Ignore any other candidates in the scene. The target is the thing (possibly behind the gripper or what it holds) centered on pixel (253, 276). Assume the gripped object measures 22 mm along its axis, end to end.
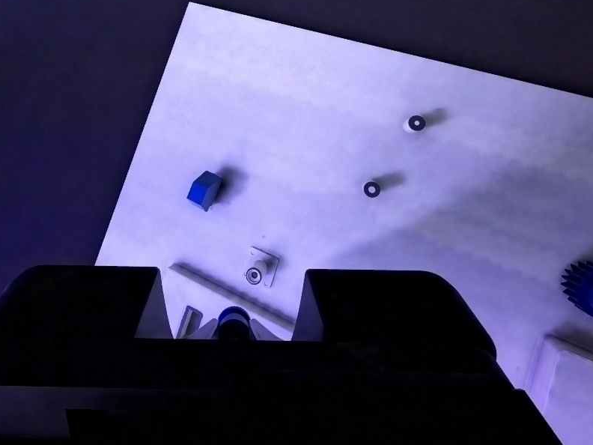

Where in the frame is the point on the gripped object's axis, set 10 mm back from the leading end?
(234, 334)

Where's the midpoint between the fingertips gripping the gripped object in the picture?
(232, 328)

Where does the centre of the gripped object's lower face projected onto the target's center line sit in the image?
(233, 304)

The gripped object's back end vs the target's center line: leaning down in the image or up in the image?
Up

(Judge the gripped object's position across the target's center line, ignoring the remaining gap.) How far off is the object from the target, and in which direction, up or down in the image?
8 mm down

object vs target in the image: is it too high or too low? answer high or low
low

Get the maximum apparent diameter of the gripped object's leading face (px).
39 px

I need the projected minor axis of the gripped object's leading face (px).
35 px

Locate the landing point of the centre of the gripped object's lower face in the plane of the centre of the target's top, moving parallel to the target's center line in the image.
(254, 293)

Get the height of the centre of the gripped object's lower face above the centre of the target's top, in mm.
37 mm

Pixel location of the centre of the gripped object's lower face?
(234, 324)

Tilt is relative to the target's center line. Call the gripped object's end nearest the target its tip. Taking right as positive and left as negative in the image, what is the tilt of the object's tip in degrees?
-16.4°

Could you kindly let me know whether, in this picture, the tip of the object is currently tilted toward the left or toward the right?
The tip is tilted toward the left.
